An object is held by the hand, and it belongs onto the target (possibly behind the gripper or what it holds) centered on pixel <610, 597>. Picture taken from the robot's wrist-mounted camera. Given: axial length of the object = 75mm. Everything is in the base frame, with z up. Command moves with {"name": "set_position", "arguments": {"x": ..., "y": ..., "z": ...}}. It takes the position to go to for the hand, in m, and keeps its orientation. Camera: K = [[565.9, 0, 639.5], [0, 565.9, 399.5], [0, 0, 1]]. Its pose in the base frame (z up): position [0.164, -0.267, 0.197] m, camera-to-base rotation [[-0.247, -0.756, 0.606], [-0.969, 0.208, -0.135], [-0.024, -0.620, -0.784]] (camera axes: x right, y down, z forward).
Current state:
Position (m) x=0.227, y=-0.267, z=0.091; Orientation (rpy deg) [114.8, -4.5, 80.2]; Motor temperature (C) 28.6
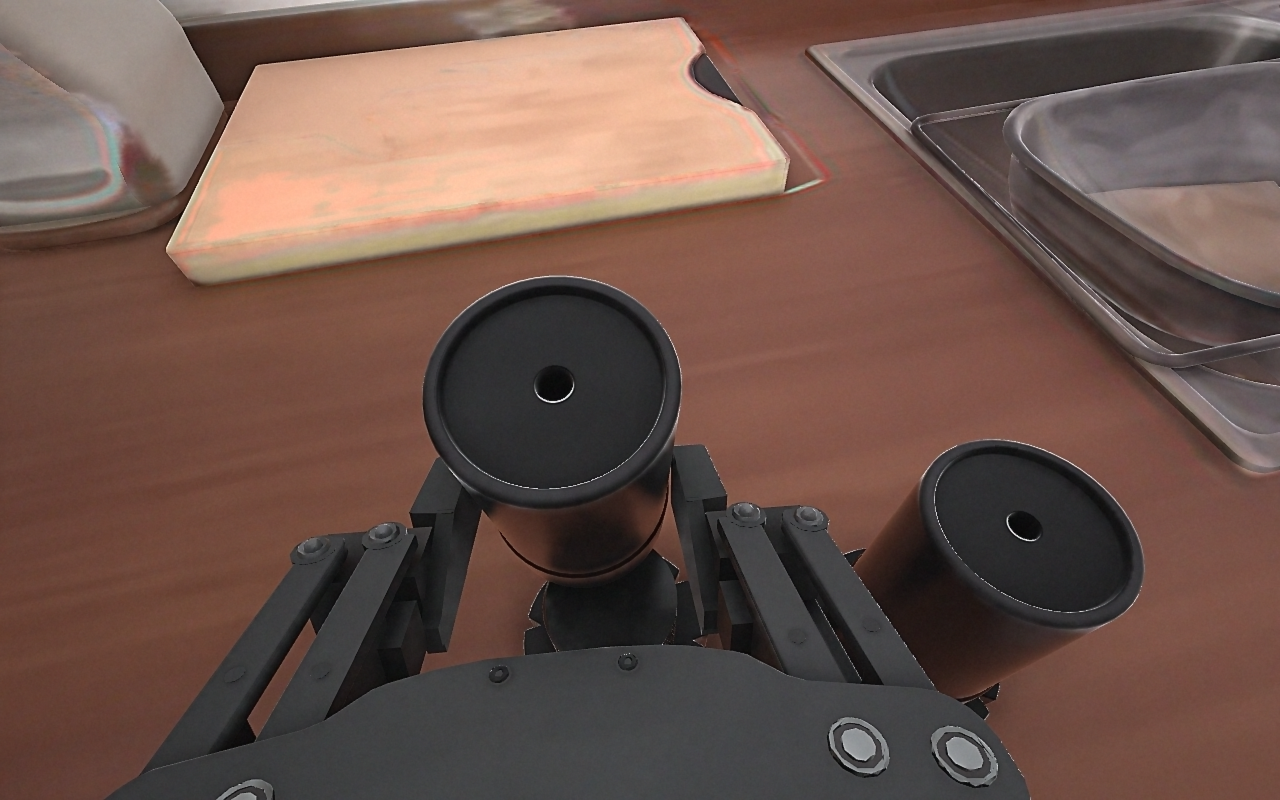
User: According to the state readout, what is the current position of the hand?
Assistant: x=0.227, y=-0.267, z=0.091
